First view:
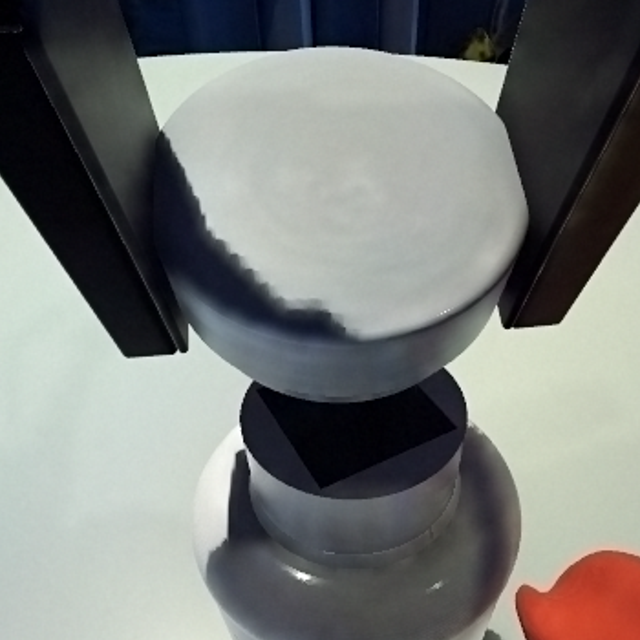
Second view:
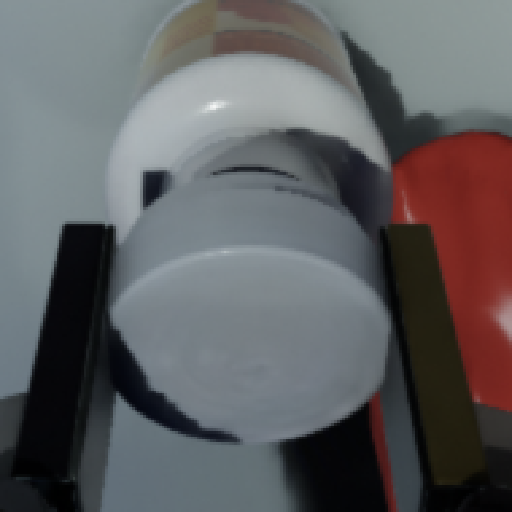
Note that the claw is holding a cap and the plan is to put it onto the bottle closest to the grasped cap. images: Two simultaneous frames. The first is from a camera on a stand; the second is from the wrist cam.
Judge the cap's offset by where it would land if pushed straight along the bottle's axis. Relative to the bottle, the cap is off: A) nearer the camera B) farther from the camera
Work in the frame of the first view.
B

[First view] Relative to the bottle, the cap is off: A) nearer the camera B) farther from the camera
B

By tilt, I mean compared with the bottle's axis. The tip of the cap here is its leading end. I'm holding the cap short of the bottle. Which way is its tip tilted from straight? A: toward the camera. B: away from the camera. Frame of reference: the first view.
B

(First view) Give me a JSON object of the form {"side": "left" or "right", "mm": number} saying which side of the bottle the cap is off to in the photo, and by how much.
{"side": "left", "mm": 1.5}

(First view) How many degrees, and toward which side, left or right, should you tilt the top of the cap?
2 degrees, left

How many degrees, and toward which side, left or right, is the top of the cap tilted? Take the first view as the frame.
2 degrees, right

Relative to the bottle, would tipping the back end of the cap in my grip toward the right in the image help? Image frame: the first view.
No
